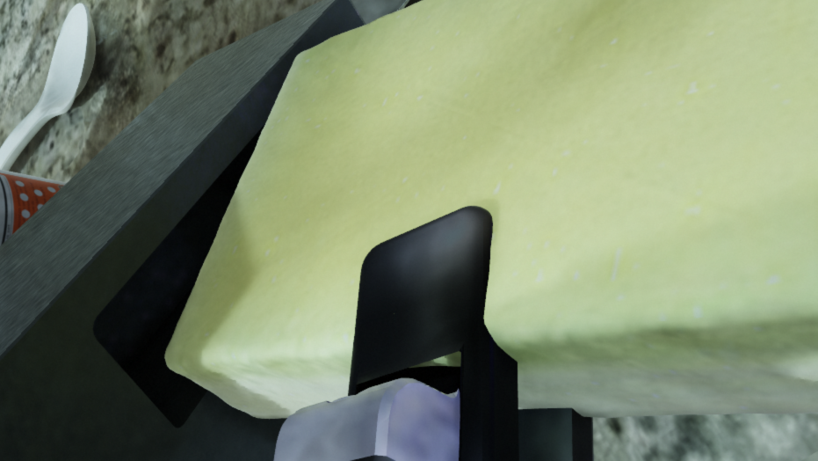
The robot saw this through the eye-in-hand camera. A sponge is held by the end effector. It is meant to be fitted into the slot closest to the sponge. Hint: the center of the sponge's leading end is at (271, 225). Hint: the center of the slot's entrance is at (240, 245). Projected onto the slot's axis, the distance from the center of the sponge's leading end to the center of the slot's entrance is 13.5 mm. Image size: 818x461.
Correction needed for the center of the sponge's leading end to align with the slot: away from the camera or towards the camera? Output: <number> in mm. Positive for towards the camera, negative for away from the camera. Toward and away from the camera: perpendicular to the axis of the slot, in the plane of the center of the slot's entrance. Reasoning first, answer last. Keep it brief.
Leading end at (271, 225), slot at (240, 245)
Gap along the axis ≈ 13.5 mm
Pushed straight in, it lands at (225, 237)
Its miss has a component of 12.0 px towards the camera
Scale that way ≈ 3.84 px/mm
Offset = 12.0 / 3.84 = 3.1 mm
Answer: -3.1
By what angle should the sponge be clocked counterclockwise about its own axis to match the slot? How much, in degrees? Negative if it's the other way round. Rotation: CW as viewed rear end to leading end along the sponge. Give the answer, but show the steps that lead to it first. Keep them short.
Across its leading end, its midline runs from (203, 391) to (328, 87)
Matched to the slot, that would run from (162, 357) to (357, 121)
So it's rolled about 17° counterclockwise
Answer: -17
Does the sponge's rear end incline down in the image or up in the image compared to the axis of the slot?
down
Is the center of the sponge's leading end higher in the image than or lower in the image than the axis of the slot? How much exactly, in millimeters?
higher, 2.3 mm
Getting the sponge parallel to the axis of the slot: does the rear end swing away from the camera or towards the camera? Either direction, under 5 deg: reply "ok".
ok
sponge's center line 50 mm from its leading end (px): (483, 176)
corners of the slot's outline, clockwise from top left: (290, 95), (353, 186), (178, 431), (85, 327)
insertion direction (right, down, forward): [-0.74, 0.20, 0.64]
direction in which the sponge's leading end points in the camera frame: [-0.71, 0.16, 0.69]
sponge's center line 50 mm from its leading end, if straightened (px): (493, 164)
